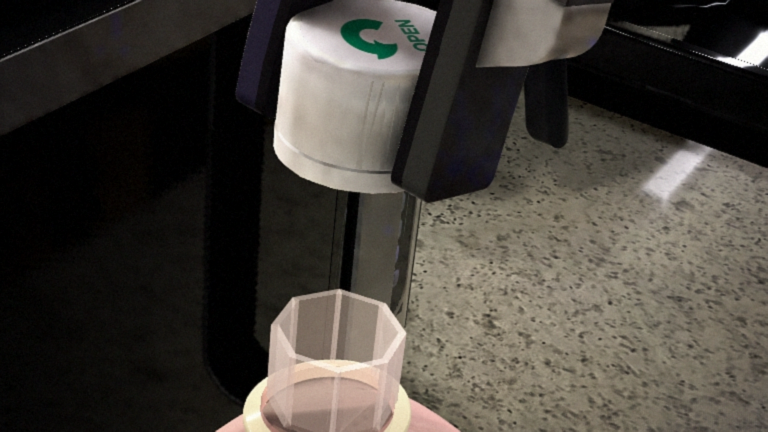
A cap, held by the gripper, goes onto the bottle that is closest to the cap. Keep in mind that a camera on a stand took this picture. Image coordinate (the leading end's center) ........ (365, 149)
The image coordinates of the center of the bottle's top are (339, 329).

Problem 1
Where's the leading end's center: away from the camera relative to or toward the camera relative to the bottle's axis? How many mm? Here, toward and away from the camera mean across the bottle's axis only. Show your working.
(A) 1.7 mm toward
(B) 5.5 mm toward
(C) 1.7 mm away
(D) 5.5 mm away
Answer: Leading end at (365, 149), bottle at (339, 329)
Gap along the axis ≈ 38.3 mm
Pushed straight on, it lands at (346, 324)
Its miss has a component of 5.4 px away from the camera
Scale that way ≈ 3.24 px/mm
Offset = 5.4 / 3.24 = 1.7 mm
Final answer: C
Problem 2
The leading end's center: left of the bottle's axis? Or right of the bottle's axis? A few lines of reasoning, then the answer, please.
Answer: Leading end at (365, 149), bottle at (339, 329)
Gap along the axis ≈ 38.3 mm
Pushed straight on, it lands at (346, 324)
Its miss has a component of 6.8 px right
Scale that way ≈ 5.3 px/mm
Offset = 6.8 / 5.3 = 1.3 mm
Final answer: Right
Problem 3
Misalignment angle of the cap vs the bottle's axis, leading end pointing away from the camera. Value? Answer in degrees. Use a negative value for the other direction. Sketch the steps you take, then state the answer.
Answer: Leading end at (365, 149)
20 mm back along its center line: (376, 47)
If it were straight, that would be at (376, 45)
The difference has a component of 1.2 px toward the camera
At about 2.63 px/mm, that's 1.2 / 2.63 = 0.5 mm
Its top leans asin(0.5 / 20) = 1° that way, so its leading end points away from the camera
Final answer: 1
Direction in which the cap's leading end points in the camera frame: [-0.11, 0.82, 0.56]
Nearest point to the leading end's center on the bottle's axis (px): (357, 153)
